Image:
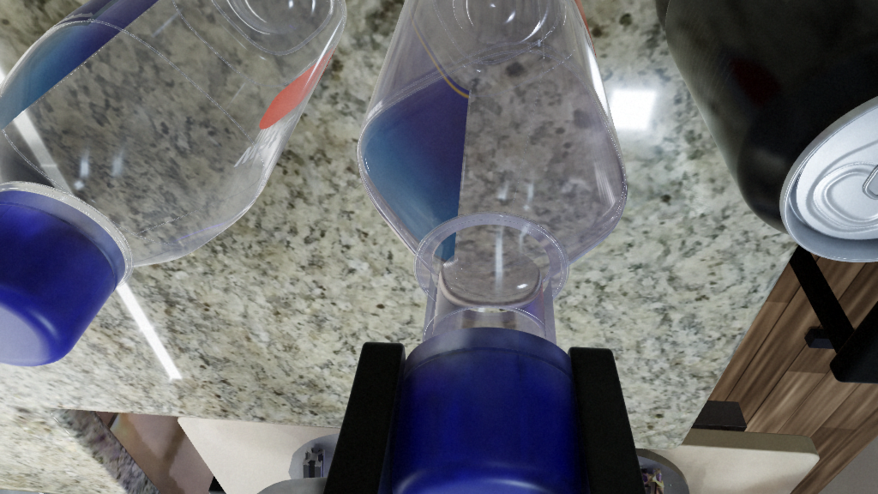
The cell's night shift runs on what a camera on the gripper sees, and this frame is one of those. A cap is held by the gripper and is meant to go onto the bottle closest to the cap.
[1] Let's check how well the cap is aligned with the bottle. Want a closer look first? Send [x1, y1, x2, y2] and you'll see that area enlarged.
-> [370, 174, 690, 494]
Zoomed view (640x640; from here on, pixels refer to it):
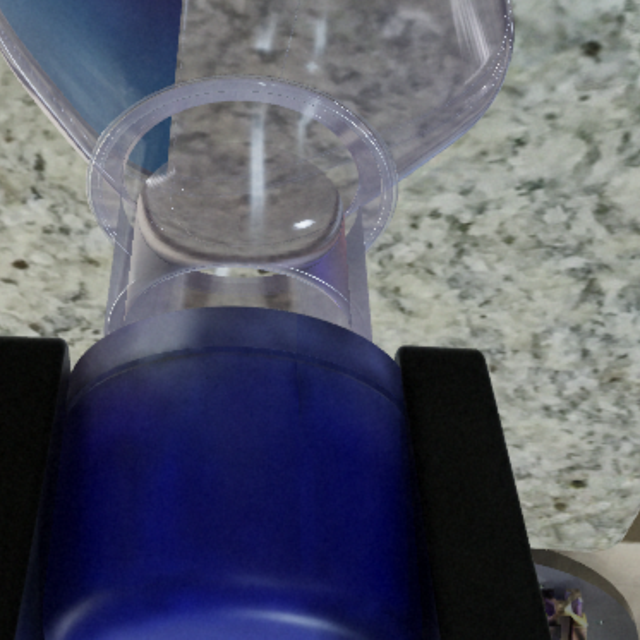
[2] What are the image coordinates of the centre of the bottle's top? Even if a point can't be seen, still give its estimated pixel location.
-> [236, 341]
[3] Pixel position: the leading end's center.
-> [237, 402]
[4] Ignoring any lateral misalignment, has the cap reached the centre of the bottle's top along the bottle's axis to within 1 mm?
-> No
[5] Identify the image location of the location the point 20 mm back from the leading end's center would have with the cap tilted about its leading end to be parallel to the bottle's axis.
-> [232, 624]
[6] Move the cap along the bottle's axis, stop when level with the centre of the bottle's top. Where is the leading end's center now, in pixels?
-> [239, 339]
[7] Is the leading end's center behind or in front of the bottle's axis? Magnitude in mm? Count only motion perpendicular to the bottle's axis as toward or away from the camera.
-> In front, 0.4 mm
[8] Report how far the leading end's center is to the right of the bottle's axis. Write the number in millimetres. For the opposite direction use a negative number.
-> +0.3
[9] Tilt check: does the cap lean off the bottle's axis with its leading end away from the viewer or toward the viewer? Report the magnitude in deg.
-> Toward, 4°
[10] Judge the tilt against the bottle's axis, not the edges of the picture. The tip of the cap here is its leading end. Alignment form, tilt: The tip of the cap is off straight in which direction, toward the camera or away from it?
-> The tip is off straight by 4° toward the camera.
